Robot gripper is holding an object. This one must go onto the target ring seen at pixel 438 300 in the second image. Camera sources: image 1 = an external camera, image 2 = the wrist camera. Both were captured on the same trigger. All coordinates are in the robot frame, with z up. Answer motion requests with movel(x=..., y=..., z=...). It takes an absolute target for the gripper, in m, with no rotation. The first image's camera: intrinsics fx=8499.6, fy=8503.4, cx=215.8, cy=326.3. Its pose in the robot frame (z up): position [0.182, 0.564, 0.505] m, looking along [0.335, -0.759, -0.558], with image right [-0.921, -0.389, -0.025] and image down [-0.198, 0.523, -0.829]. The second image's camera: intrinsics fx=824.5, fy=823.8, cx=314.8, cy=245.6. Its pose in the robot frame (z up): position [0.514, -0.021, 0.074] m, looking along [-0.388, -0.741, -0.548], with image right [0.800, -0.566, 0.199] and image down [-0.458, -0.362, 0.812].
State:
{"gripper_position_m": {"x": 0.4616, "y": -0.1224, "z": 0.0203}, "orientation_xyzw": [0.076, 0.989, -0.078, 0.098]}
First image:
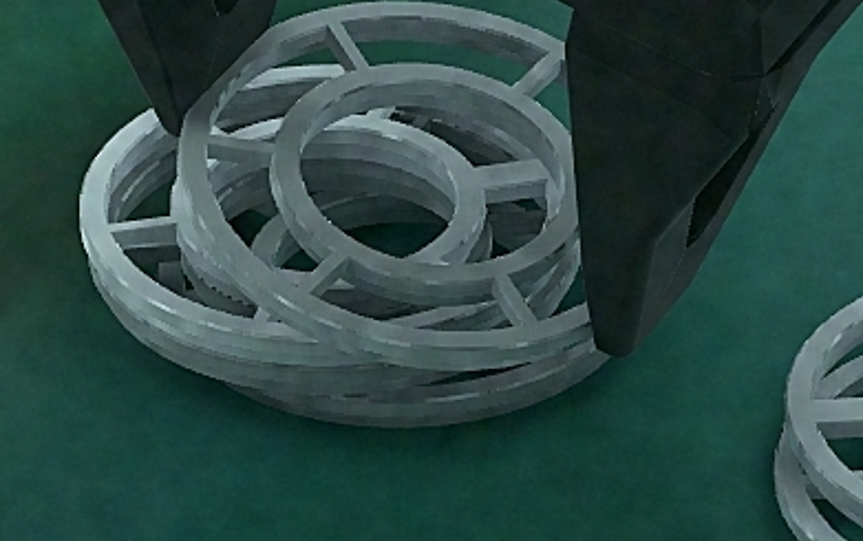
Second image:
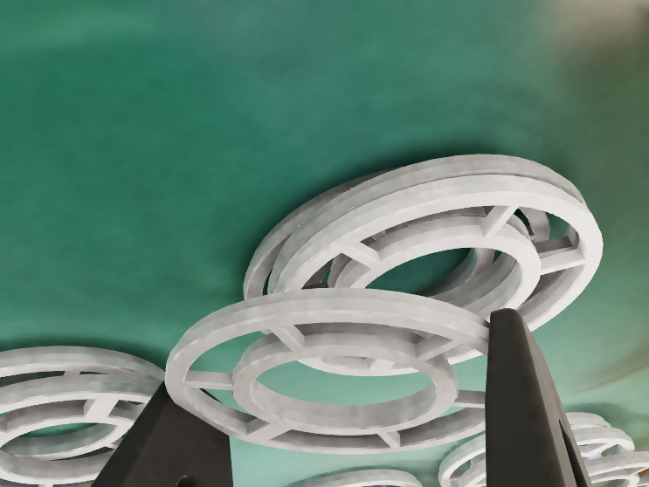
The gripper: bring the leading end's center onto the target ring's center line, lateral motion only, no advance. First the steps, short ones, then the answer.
Now at {"x": 0.4616, "y": -0.1224, "z": 0.0203}
Move by {"x": 0.0146, "y": -0.0082, "z": 0.0000}
x: 0.4616 + 0.0146 = 0.4762
y: -0.1224 - 0.0082 = -0.1306
z: 0.0203 + 0.0000 = 0.0203
So: movel(x=0.4762, y=-0.1306, z=0.0203)

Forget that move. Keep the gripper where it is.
movel(x=0.4616, y=-0.1224, z=0.0203)
